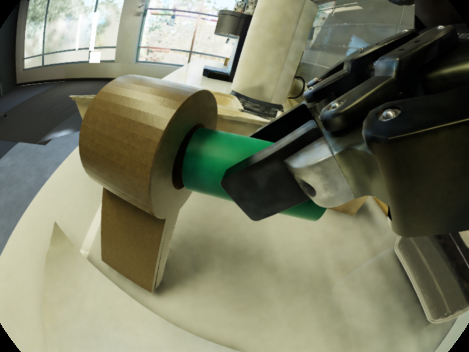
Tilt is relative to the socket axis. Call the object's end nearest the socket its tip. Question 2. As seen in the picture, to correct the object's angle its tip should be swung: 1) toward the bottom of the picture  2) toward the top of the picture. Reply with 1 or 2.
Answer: 2

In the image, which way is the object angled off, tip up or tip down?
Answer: Tip down

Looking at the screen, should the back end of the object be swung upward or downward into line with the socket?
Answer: downward
